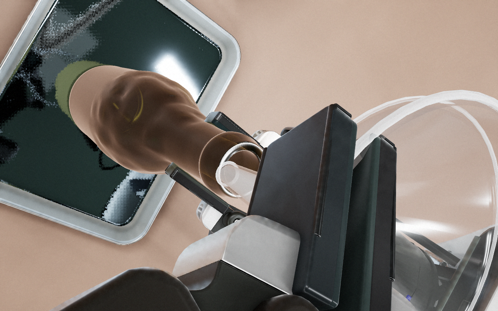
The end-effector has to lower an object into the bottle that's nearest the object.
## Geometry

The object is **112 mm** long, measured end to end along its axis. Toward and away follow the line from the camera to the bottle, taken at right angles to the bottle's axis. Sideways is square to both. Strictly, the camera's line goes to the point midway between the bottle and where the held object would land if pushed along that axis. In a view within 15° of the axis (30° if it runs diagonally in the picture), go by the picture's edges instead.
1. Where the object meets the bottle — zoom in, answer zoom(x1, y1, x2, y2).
zoom(140, 90, 280, 230)
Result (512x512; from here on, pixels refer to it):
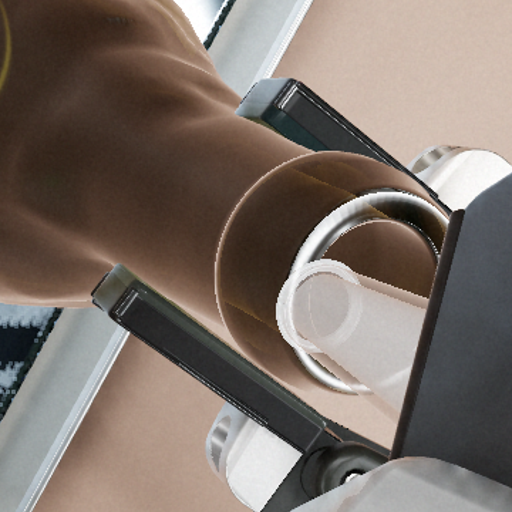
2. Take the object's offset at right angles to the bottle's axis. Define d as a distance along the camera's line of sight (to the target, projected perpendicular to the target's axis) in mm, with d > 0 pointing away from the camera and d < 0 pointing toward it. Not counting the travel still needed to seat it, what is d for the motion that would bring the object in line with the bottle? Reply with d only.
8.9
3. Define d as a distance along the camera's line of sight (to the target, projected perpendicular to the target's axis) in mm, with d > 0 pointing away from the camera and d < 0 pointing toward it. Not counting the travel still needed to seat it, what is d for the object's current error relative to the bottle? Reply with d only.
-8.9
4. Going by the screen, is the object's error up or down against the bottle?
The error is down on the screen.
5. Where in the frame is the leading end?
(317, 304)
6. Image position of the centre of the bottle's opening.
(379, 294)
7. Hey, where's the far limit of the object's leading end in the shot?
(353, 323)
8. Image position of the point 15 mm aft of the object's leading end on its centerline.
(374, 337)
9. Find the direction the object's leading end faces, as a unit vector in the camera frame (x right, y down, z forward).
[-0.50, -0.23, 0.83]
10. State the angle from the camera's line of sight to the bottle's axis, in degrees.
33
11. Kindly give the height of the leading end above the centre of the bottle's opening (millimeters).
2.1
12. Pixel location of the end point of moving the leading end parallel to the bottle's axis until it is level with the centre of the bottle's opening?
(309, 300)
